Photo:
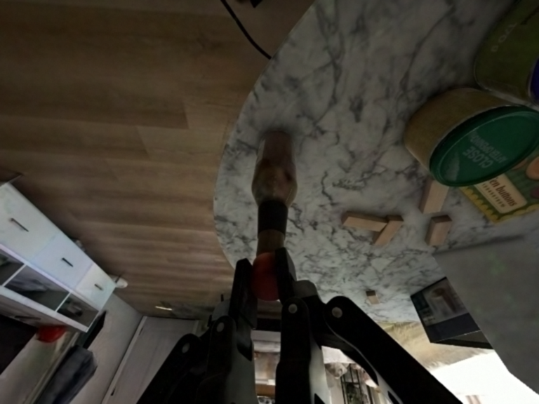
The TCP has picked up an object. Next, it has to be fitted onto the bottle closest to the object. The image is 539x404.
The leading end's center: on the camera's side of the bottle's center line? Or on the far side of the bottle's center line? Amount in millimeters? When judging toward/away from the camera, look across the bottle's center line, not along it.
Far side, 1.6 mm
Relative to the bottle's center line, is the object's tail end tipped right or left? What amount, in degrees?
Left, 1 degree
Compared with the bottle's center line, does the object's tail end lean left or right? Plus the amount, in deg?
Left, 1 degree
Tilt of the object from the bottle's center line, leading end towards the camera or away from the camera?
Away
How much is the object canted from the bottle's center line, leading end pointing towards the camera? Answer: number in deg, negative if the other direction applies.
-22
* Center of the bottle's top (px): [270, 256]
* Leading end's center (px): [269, 266]
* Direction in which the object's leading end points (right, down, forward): [0.06, -0.36, 0.93]
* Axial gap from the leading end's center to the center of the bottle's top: 7.4 mm
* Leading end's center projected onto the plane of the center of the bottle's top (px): [270, 257]
